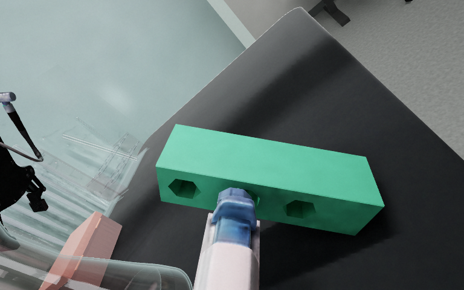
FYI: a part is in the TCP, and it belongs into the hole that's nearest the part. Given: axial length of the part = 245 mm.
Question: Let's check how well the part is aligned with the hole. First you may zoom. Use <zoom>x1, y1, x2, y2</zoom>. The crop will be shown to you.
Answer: <zoom>150, 100, 340, 290</zoom>
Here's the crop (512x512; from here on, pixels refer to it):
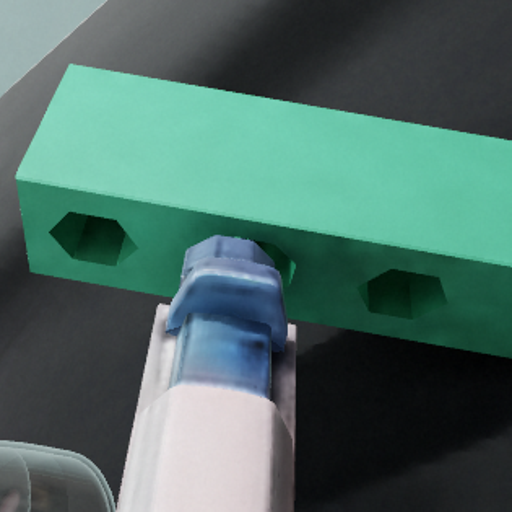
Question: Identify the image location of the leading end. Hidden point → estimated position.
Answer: (228, 266)
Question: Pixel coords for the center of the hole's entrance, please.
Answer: (247, 267)
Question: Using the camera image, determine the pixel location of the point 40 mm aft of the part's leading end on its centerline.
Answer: (206, 479)
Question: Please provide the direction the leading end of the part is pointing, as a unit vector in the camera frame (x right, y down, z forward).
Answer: [0.09, -0.59, 0.80]
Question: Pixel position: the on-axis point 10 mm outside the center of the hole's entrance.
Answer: (242, 310)
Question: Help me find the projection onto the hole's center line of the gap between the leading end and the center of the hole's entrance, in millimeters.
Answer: 4.7 mm
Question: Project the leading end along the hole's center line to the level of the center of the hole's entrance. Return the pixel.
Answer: (231, 246)
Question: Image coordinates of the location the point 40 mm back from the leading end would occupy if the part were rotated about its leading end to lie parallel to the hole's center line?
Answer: (196, 490)
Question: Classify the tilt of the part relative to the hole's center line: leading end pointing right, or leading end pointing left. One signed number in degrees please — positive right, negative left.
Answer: -2
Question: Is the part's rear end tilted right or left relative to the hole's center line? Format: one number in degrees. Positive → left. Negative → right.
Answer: -2
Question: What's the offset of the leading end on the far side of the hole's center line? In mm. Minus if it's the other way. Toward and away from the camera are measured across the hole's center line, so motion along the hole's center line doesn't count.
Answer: -6.4
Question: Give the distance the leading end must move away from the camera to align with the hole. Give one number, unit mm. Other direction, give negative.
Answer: 6.4
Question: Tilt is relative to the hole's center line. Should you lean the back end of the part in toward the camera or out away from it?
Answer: away
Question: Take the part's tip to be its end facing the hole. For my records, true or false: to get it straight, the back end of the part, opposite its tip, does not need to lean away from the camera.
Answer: False
